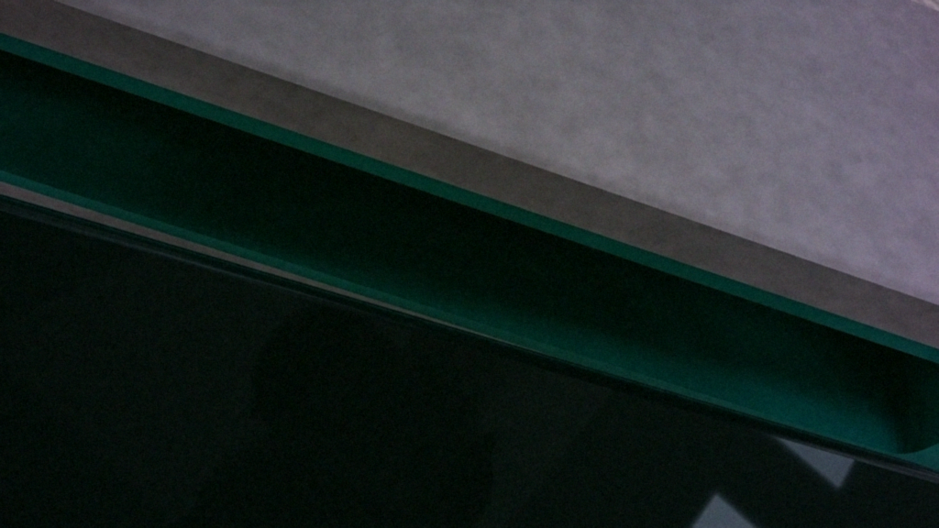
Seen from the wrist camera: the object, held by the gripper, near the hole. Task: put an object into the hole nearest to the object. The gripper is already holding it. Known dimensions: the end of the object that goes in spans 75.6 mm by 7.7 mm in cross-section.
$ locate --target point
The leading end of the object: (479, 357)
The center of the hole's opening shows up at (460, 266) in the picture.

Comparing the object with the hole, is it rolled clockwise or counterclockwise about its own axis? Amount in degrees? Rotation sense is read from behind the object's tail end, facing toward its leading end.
Counterclockwise, 1°
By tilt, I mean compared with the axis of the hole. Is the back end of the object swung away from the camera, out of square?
No
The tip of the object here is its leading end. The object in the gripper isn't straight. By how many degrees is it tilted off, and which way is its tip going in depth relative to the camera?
5°, tip away from the camera
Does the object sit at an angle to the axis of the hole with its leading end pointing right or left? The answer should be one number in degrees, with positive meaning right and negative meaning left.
-2
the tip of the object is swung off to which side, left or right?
left
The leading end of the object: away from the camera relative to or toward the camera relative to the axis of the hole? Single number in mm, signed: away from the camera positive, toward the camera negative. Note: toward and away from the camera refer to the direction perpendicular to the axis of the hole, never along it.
-5.0
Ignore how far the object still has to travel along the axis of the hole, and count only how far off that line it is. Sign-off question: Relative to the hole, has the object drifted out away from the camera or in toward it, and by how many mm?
In toward the camera, 5.0 mm
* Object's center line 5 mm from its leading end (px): (465, 433)
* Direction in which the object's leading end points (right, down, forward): [0.16, -0.77, 0.62]
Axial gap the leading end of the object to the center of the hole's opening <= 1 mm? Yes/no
No
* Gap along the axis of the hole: 9.2 mm
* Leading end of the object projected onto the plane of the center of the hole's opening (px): (505, 233)
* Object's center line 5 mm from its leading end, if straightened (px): (462, 435)
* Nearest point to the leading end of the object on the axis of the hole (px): (431, 382)
